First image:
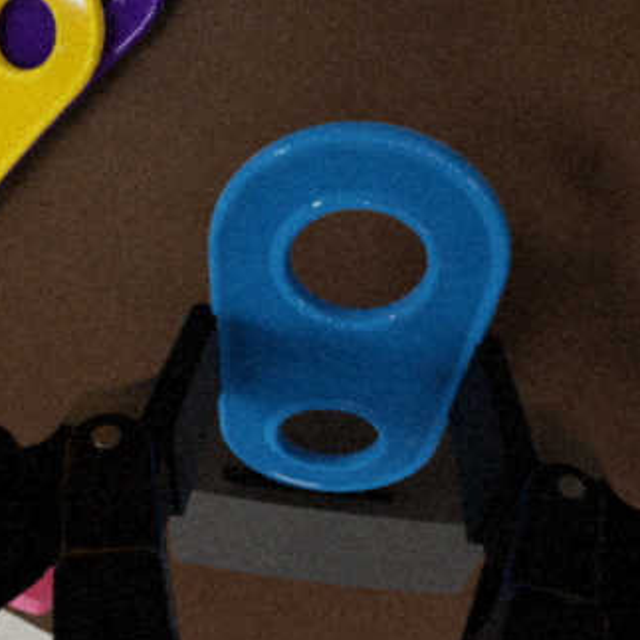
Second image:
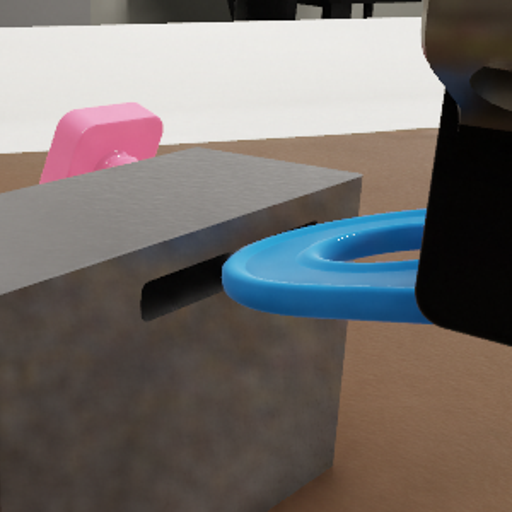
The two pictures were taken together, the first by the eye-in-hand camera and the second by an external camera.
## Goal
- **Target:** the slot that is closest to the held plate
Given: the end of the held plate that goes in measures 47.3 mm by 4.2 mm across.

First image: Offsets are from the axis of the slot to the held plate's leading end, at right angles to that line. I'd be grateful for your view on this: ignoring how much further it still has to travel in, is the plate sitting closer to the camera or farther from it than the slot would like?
closer

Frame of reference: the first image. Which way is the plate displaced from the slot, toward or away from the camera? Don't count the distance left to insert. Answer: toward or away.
toward

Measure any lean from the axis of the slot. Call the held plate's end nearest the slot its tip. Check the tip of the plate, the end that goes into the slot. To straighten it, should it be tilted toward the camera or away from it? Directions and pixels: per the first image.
Toward the camera

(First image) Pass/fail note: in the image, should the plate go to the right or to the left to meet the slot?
To the left

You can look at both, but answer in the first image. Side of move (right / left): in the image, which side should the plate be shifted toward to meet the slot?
Left
